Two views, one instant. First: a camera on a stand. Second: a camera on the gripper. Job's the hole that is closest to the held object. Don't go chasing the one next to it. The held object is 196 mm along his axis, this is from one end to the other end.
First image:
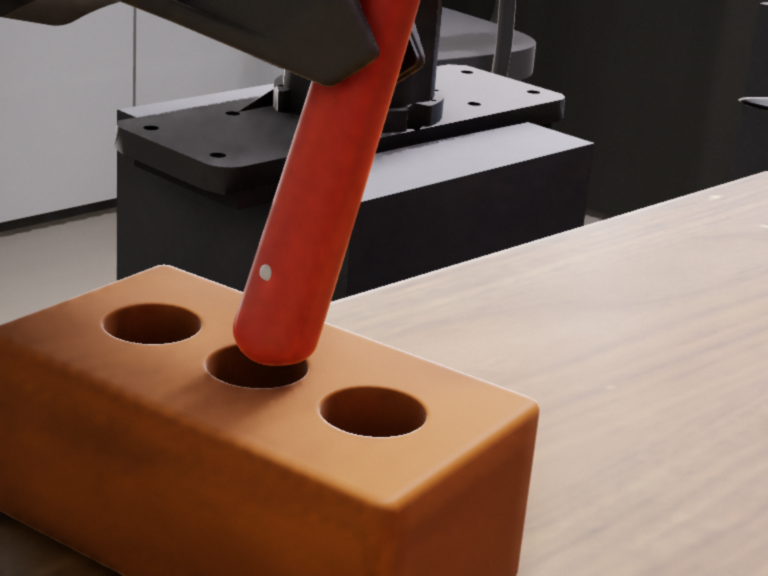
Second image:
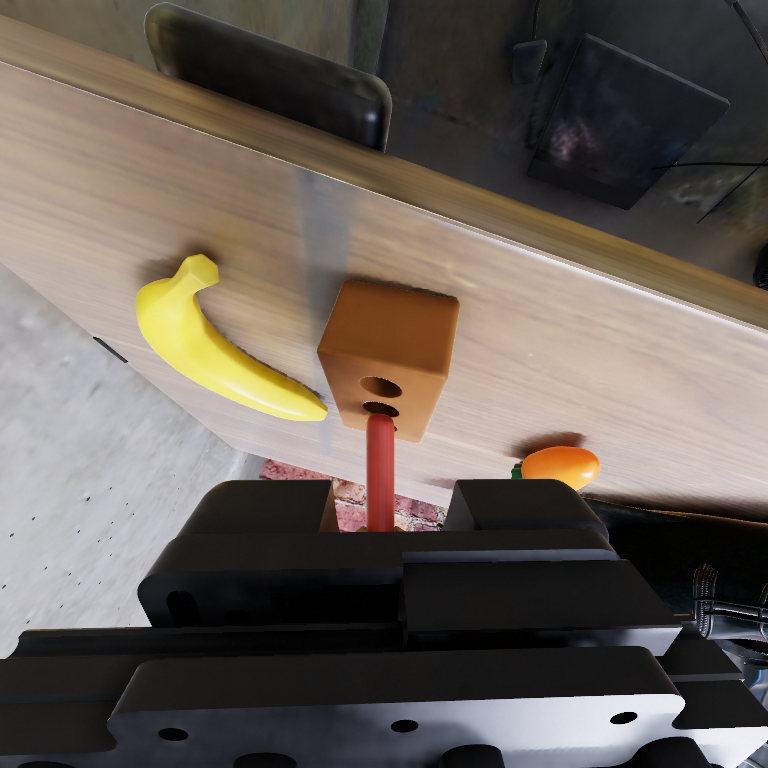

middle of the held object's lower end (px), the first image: (267, 359)
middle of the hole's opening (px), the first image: (257, 365)
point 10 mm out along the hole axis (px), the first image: (259, 318)
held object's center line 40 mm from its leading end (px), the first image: (315, 164)
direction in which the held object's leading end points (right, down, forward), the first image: [-0.25, 0.92, 0.29]
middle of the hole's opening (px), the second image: (380, 409)
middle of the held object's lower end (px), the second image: (380, 414)
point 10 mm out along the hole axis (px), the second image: (376, 427)
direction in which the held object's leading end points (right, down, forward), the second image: [0.07, -0.94, 0.35]
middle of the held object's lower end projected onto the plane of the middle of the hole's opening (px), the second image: (380, 411)
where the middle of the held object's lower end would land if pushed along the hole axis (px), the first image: (266, 368)
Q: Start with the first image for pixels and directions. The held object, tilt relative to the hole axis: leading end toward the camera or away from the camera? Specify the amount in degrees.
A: toward, 4°
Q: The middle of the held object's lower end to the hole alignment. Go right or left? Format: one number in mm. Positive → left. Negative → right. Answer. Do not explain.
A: 1.9
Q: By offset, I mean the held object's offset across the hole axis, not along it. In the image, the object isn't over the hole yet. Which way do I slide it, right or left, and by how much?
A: Left, 1.9 mm
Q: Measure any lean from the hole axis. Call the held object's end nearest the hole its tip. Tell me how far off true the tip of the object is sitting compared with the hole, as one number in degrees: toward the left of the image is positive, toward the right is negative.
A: 10°
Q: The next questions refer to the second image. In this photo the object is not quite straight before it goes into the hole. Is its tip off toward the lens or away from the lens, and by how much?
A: Toward the lens, 5°
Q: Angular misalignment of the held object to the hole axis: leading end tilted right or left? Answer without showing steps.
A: left
